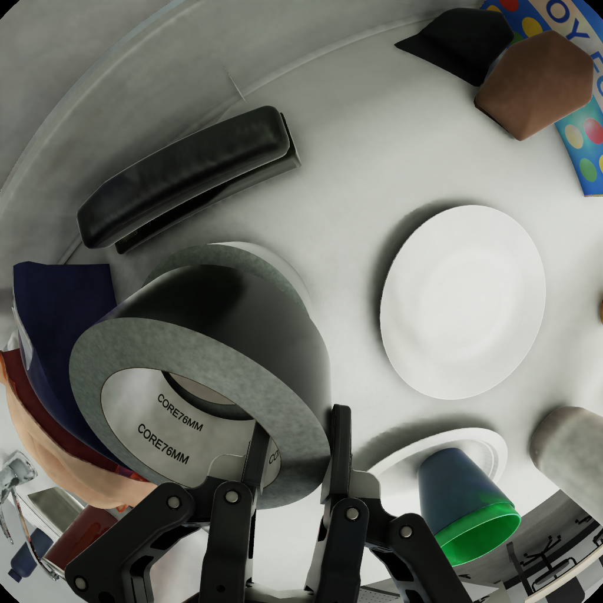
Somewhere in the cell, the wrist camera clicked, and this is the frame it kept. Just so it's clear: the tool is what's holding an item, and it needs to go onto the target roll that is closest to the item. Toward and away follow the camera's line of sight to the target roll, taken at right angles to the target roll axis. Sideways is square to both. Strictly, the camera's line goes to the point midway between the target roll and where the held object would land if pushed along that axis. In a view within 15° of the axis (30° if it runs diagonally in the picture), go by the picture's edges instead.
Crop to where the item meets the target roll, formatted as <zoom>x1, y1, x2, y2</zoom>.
<zoom>90, 160, 460, 530</zoom>
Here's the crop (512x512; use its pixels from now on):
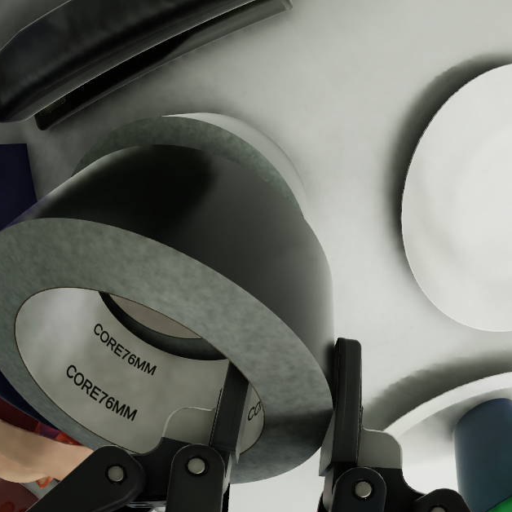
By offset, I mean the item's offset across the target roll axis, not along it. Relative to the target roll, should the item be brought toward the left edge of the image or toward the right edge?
It should be brought toward the left edge.
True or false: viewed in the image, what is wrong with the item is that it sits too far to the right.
True
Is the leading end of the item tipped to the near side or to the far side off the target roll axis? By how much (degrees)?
10° to the near side
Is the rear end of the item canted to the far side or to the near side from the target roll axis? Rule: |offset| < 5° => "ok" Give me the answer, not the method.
far side
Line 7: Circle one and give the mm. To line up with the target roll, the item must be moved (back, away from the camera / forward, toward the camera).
Forward, toward the camera, 3.5 mm
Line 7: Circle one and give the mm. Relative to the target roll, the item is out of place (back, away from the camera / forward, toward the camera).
Back, away from the camera, 3.5 mm
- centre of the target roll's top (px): [172, 256]
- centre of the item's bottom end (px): [180, 290]
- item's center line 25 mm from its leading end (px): [157, 335]
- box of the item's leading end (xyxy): [53, 144, 332, 386]
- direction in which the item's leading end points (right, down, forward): [0.08, -0.41, 0.91]
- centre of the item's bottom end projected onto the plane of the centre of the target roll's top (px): [188, 278]
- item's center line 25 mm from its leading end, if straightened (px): [157, 324]
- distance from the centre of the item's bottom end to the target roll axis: 11.0 mm
